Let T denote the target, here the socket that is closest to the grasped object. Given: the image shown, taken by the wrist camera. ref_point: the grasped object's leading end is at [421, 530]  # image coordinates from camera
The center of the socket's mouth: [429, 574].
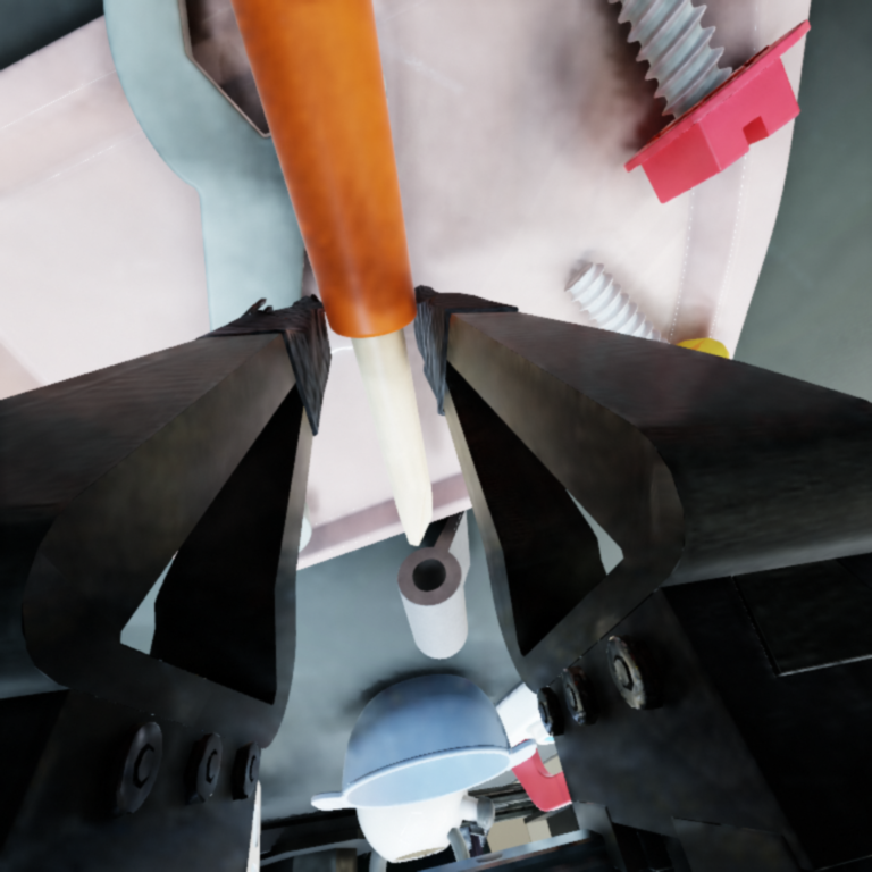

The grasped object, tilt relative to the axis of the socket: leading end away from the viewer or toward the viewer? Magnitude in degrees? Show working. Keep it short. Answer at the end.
Leading end at [421, 530]
50 mm back along its center line: [396, 418]
If it were straight, that would be at [398, 416]
The difference has a component of 1.5 px toward the viewer
At about 2.1 px/mm, that's 1.5 / 2.1 = 0.7 mm
Its tail end leans asin(0.7 / 50) = 1° that way, so its leading end points away from the viewer
So: 1° away
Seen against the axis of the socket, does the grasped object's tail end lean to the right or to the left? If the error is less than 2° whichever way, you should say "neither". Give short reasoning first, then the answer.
Leading end at [421, 530]
50 mm back along its center line: [396, 418]
If it were straight, that would be at [398, 416]
The difference has a component of 2.2 px to the left
At about 3.7 px/mm, that's 2.2 / 3.7 = 0.6 mm
Its tail end leans asin(0.6 / 50) = 1° that way, so its leading end points to the right
So: neither
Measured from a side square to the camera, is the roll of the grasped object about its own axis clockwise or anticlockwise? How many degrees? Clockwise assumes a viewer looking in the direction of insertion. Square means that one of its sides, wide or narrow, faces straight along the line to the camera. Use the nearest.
33° clockwise
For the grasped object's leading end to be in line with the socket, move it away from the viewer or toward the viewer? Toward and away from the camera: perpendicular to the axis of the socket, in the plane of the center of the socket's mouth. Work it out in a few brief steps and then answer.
Leading end at [421, 530], socket at [429, 574]
Gap along the axis ≈ 23.8 mm
Pushed straight in, it lands at [428, 568]
Its miss has a component of 6.2 px away from the viewer
Scale that way ≈ 2.29 px/mm
Offset = 6.2 / 2.29 = 2.7 mm
So: toward
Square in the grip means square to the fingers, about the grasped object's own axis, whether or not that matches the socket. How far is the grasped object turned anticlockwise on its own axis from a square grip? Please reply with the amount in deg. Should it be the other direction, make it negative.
-30
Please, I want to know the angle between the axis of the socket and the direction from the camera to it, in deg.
32
